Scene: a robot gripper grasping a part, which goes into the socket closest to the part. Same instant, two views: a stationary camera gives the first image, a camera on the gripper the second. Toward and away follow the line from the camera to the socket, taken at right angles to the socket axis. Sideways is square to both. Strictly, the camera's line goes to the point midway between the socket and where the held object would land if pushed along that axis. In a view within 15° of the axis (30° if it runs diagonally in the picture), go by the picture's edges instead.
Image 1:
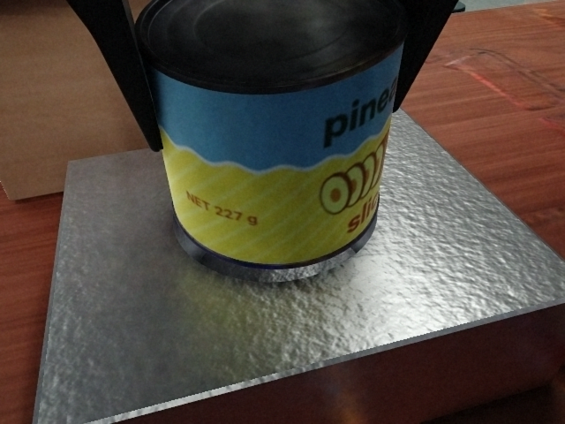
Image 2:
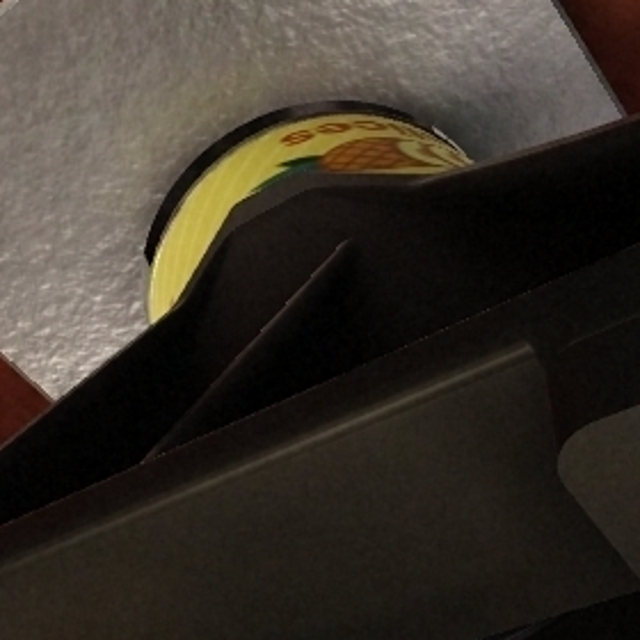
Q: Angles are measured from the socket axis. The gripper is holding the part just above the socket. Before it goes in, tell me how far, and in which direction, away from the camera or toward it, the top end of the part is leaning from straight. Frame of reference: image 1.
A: 6.1 degrees, toward the camera
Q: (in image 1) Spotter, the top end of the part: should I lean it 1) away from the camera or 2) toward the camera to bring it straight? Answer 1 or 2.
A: 1
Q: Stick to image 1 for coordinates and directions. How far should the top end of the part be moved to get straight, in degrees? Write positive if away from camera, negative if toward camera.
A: +6.1°
